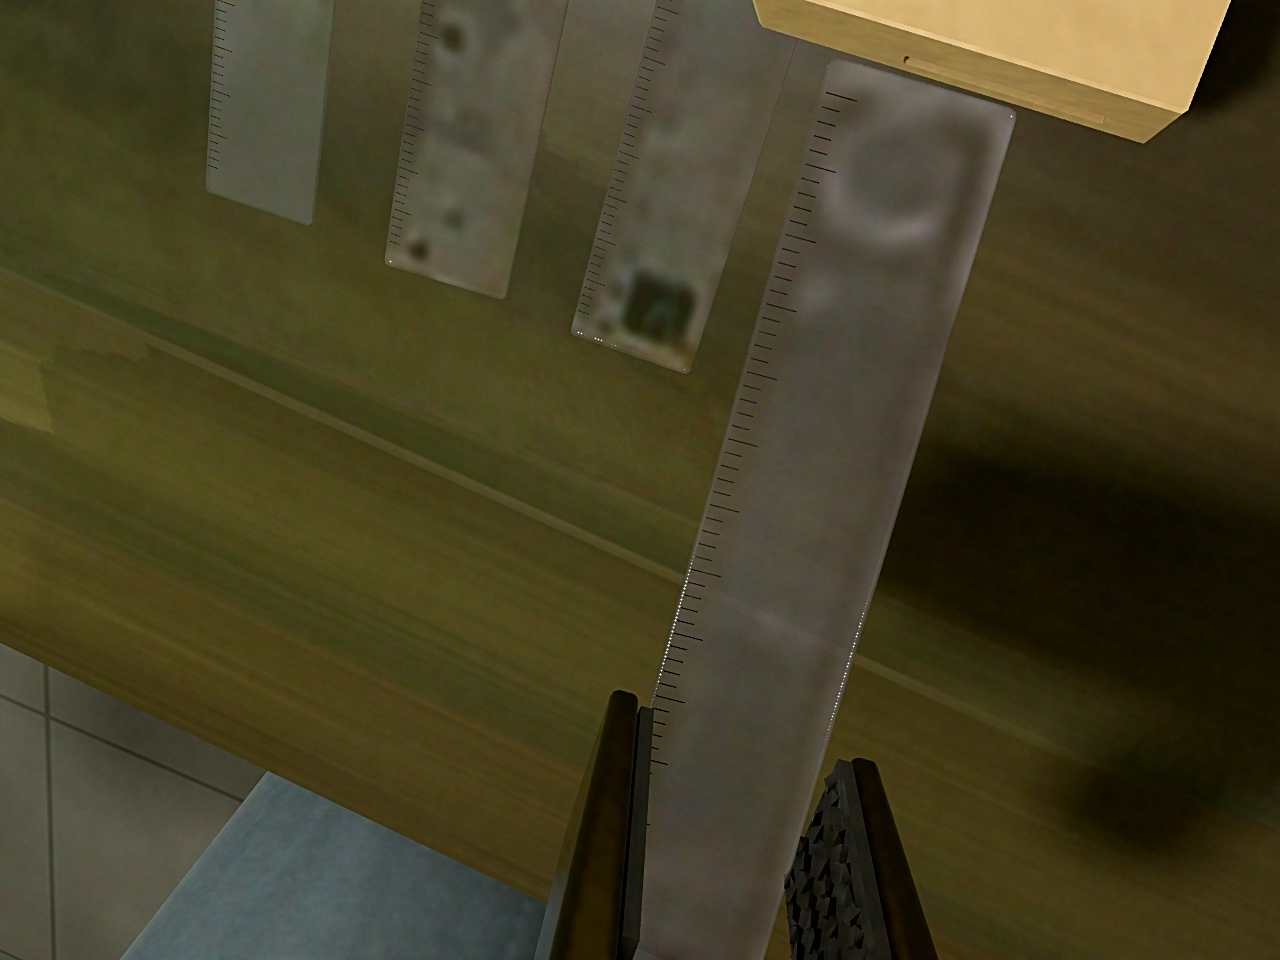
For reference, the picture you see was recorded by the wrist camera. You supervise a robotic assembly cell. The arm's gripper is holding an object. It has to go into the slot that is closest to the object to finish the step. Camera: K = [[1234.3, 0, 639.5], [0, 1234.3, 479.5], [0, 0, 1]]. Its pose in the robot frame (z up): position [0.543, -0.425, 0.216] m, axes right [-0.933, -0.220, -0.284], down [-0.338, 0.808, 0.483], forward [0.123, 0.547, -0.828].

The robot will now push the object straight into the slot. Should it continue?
Not yet. Swing the object's rear end 4° to the left, pivoting on its leading end. Turn it 11° anticlockwise, as seen from its rear end. Shift the object 10.8 mm to the right and 11.7 mm further from the camera. Then slide it straight in.
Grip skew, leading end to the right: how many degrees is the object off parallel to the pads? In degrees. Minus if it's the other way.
-2
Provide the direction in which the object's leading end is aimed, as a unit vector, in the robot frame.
[0.06, -0.91, -0.41]
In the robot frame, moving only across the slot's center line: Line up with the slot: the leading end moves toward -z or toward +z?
-z
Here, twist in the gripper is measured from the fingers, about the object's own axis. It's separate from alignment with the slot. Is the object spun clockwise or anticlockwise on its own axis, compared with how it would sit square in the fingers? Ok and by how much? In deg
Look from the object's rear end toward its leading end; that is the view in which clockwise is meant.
0°
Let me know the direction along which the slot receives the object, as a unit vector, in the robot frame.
[0.00, -0.91, -0.42]
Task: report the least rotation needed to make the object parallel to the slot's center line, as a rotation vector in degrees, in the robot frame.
[1, 2, -3]
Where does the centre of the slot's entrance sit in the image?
[1004, 89]
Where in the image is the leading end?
[925, 82]
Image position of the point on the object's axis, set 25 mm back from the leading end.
[873, 259]
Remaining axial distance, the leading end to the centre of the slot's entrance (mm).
4.8 mm
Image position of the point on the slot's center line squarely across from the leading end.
[992, 121]
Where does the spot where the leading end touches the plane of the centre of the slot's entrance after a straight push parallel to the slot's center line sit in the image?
[937, 48]
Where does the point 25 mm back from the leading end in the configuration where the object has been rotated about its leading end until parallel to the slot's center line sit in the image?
[862, 255]
